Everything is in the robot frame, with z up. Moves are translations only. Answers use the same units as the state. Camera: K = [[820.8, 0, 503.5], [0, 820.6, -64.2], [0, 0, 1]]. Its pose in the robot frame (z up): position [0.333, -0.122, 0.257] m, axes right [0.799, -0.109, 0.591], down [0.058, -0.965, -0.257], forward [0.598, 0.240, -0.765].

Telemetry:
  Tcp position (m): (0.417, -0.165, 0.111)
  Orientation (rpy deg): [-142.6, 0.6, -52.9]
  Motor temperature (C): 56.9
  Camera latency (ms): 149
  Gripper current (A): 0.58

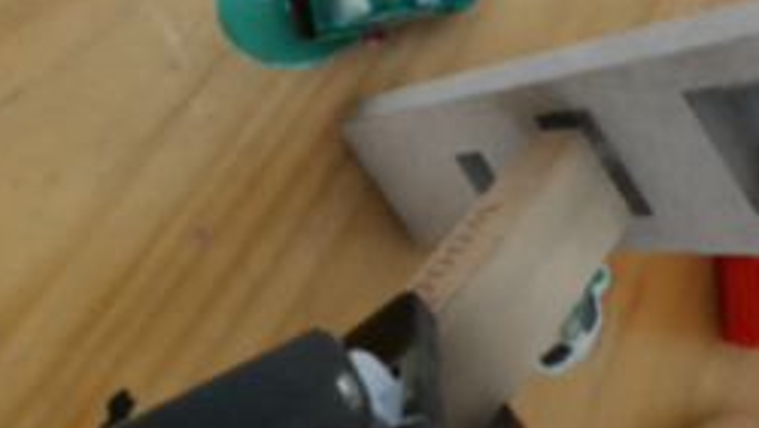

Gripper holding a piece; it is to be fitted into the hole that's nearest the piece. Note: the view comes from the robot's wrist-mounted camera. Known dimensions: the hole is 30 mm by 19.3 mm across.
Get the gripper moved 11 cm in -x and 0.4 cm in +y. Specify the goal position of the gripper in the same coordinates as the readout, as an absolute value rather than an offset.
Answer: (0.307, -0.161, 0.111)
